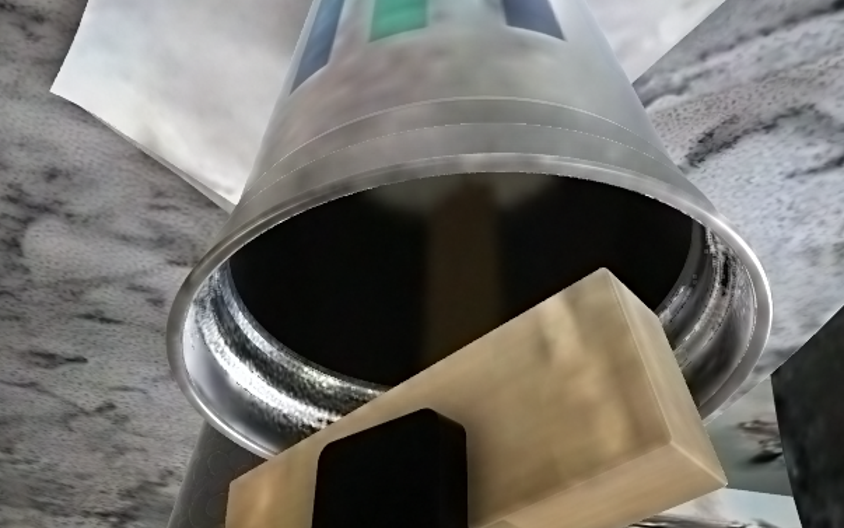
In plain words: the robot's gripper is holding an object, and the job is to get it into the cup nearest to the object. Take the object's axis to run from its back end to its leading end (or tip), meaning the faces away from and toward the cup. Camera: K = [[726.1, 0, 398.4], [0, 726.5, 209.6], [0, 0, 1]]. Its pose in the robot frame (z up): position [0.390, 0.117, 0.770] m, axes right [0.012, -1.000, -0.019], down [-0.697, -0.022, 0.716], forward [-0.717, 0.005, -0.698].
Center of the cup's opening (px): (460,373)
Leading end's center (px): (421,406)
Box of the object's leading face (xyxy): [228, 263, 658, 508]
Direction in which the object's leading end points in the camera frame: [-0.06, -0.67, 0.74]
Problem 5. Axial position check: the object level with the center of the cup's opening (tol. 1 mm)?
No
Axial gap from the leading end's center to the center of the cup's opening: 9.0 mm
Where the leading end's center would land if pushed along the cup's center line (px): (421,356)
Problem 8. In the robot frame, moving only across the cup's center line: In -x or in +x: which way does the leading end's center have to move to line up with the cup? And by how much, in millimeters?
-x, 4.8 mm
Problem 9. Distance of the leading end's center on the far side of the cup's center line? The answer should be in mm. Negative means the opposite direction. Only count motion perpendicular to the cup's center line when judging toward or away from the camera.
-5.3
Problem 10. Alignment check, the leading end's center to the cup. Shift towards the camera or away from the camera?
Away
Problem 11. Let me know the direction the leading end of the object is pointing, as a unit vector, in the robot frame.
[-0.07, 0.08, -0.99]
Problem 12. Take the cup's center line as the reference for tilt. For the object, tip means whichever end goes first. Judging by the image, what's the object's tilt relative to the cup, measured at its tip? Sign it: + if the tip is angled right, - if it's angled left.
-5°
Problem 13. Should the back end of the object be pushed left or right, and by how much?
Left, 5°
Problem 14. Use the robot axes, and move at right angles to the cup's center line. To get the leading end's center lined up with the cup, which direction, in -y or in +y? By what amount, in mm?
-y, 6.7 mm
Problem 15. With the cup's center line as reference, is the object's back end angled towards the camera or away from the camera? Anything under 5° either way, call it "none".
none
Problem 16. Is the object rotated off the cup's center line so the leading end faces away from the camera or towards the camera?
Away
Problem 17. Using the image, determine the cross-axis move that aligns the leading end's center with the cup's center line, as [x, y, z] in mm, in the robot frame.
[-4.8, -6.7, 0.0]
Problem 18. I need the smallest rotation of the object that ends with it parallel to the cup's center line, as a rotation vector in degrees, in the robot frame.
[-5, -4, 0]
